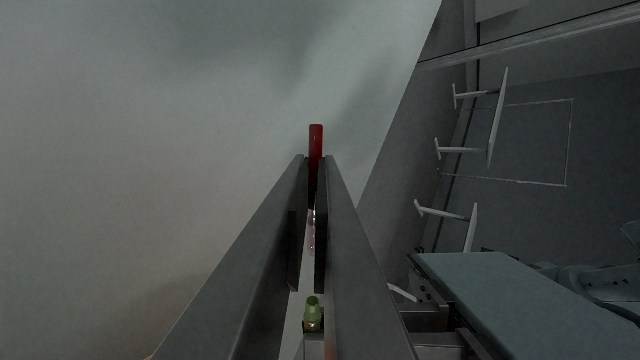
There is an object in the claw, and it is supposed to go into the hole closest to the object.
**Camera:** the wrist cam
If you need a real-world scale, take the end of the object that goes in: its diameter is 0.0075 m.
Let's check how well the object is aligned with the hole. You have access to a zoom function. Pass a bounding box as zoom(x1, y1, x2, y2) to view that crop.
zoom(240, 200, 400, 360)
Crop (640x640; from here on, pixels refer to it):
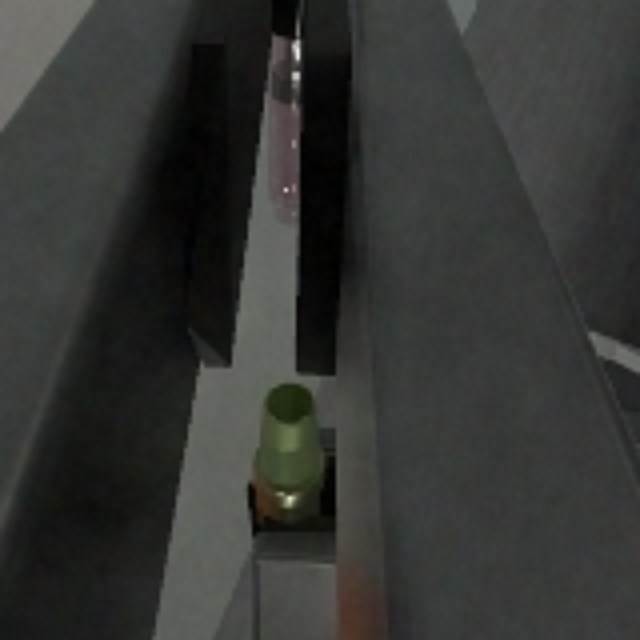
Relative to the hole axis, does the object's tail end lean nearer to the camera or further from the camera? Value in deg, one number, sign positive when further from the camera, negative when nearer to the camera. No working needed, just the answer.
-9
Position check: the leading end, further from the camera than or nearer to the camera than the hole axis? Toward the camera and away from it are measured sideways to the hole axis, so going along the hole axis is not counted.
Nearer
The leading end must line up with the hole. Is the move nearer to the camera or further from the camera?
Further
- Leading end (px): (292,212)
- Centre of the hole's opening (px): (289,402)
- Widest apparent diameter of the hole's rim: 47 px
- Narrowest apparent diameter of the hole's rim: 37 px
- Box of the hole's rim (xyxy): [266, 384, 312, 422]
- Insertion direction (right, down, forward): [-0.02, 0.99, 0.16]
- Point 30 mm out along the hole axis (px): (291,221)
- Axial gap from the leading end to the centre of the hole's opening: 32.4 mm
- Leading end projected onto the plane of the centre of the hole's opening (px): (289,411)
